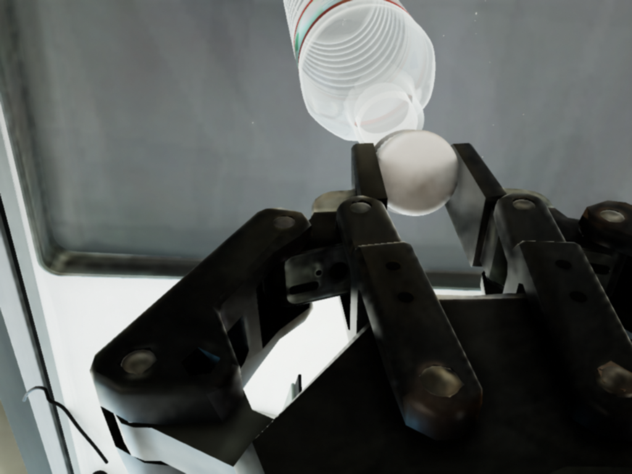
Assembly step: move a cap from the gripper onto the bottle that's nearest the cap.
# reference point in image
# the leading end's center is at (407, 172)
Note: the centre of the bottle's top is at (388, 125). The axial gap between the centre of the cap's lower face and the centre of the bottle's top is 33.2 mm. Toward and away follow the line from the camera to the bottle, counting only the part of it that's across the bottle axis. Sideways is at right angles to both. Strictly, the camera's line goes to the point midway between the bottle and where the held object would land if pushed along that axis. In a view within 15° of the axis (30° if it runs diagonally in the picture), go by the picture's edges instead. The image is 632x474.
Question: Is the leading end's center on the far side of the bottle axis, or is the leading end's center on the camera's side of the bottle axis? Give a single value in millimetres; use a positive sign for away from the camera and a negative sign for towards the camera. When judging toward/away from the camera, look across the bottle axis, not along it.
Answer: -1

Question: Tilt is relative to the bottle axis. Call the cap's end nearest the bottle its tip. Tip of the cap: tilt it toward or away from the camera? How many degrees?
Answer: Toward, 30°

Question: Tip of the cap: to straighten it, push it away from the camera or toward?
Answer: Toward

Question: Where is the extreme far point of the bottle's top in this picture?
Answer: (398, 148)

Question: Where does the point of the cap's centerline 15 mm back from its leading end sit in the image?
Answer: (416, 173)

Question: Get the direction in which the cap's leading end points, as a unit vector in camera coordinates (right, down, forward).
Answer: [-0.02, -0.14, 0.99]

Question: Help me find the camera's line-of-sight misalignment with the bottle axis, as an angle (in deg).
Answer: 30°

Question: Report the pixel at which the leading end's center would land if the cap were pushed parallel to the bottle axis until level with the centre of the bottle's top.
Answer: (386, 124)

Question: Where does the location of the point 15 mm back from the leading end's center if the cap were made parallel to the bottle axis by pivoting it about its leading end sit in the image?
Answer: (418, 198)

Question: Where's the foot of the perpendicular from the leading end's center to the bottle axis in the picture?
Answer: (409, 172)
